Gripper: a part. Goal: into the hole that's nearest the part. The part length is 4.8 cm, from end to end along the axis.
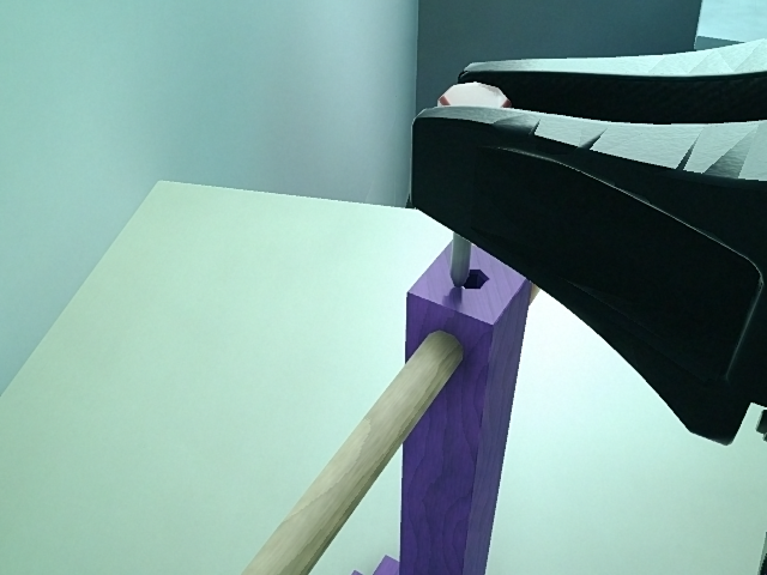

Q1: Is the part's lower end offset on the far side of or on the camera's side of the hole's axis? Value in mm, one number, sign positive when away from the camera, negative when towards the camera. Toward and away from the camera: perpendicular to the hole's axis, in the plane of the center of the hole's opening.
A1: -3.2
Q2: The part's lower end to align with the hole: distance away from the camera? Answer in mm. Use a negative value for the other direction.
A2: 3.2
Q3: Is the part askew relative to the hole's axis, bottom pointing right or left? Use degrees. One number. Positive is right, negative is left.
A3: -0.3
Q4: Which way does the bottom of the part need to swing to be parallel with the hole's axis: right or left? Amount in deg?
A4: right, 0.3°
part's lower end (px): [458, 285]
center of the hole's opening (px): [472, 279]
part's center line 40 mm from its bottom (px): [472, 133]
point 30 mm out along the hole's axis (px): [482, 170]
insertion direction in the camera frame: [0.00, 0.75, 0.66]
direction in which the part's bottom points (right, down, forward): [-0.01, 0.75, 0.66]
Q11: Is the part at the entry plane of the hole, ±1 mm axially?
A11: yes
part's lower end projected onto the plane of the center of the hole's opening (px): [458, 286]
